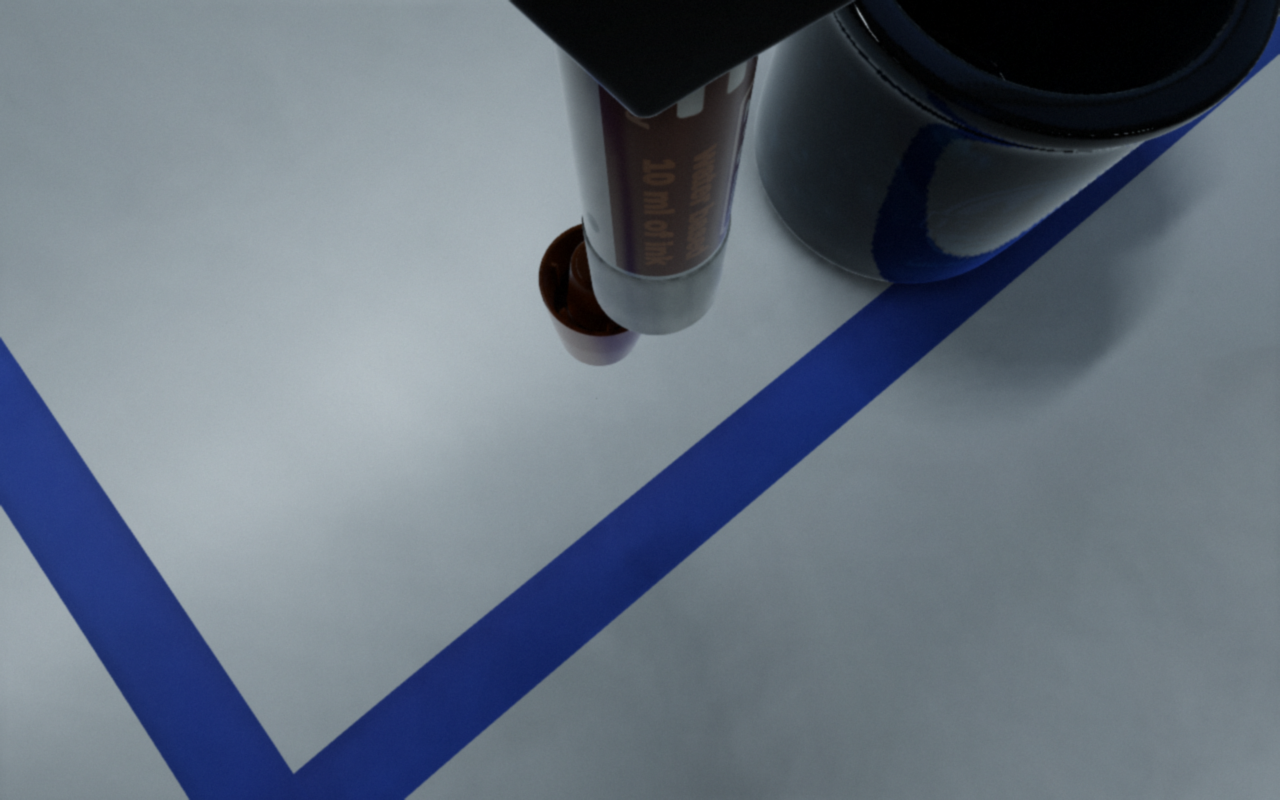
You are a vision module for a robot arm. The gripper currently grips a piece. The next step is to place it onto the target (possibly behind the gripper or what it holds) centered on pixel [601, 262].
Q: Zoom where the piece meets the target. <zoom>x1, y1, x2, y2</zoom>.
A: <zoom>540, 100, 780, 340</zoom>
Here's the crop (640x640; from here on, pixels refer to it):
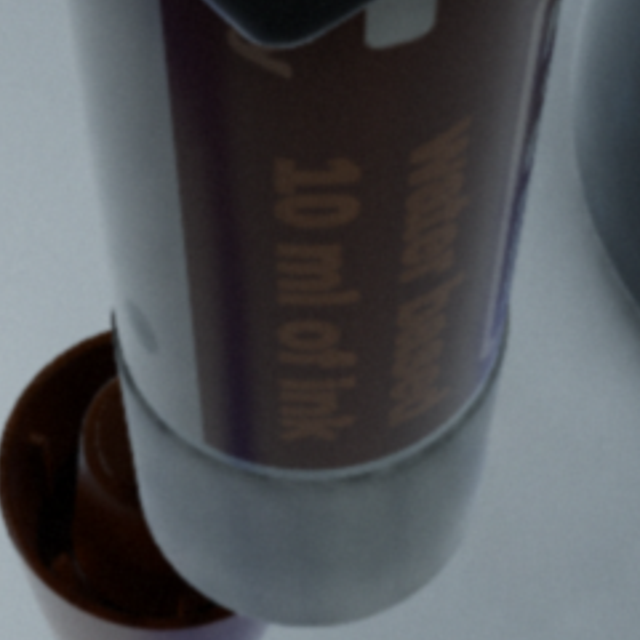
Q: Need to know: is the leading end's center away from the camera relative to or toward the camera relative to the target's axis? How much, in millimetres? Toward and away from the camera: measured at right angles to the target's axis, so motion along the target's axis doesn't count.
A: toward, 2.7 mm
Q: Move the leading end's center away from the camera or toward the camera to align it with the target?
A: away
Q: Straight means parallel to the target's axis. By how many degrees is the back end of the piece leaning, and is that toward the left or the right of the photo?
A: 5°, toward the left.
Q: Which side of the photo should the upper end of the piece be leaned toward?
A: The right.
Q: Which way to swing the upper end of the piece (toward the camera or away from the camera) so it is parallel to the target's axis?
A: toward
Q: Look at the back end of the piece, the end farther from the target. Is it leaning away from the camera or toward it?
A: Away
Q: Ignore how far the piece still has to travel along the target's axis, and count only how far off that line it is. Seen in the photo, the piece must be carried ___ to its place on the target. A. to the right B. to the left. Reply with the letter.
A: B
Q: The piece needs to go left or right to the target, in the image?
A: Left
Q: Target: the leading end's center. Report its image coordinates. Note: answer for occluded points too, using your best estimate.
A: (309, 473)
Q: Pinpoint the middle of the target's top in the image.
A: (162, 432)
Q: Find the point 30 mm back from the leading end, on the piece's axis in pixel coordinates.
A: (310, 109)
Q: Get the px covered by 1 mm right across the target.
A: 18.5
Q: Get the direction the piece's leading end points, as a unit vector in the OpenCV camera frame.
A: [0.02, 0.31, 0.95]
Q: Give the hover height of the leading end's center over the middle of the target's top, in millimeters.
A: 3.1 mm
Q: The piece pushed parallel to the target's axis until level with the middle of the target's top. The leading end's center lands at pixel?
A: (304, 495)
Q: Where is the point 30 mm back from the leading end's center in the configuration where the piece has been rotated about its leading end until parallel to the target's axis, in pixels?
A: (372, 161)
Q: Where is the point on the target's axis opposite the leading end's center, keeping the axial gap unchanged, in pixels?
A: (163, 407)
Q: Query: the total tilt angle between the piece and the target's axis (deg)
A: 6 degrees
